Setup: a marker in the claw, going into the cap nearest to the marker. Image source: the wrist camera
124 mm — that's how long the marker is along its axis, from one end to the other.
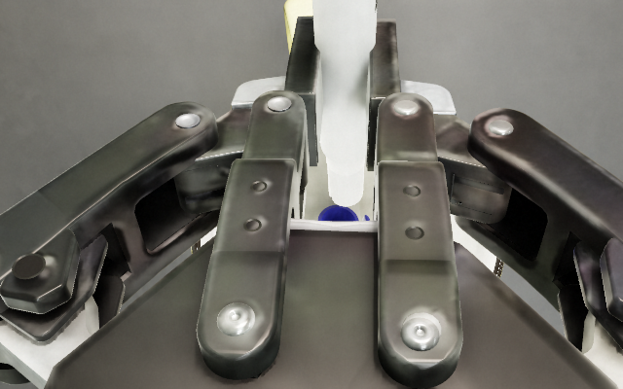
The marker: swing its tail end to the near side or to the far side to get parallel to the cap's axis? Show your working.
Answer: Leading end at [345, 191]
50 mm back along its center line: [345, 101]
If it were straight, that would be at [370, 100]
The difference has a component of 6.5 px to the near side
At about 2.79 px/mm, that's 6.5 / 2.79 = 2.3 mm
Its tail end leans asin(2.3 / 50) = 3° that way, so its leading end points to the far side
Answer: far side

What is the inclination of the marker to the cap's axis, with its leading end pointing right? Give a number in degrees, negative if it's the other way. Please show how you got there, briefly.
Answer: Leading end at [345, 191]
50 mm back along its center line: [345, 101]
If it were straight, that would be at [370, 100]
The difference has a component of 23.5 px left
At about 3.59 px/mm, that's 23.5 / 3.59 = 6.5 mm
Its tail end leans asin(6.5 / 50) = 7° that way, so its leading end points right
Answer: 7

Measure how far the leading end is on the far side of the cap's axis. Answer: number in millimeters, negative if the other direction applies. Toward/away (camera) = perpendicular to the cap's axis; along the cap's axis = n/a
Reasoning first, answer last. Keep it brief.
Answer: Leading end at [345, 191], cap at [338, 223]
Gap along the axis ≈ 19.7 mm
Pushed straight in, it lands at [338, 218]
Its miss has a component of 4.4 px to the far side
Scale that way ≈ 2.35 px/mm
Offset = 4.4 / 2.35 = 1.9 mm
Answer: 1.9
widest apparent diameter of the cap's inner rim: 36 px
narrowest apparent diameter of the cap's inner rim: 31 px
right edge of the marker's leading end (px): [362, 195]
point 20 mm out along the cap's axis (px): [345, 195]
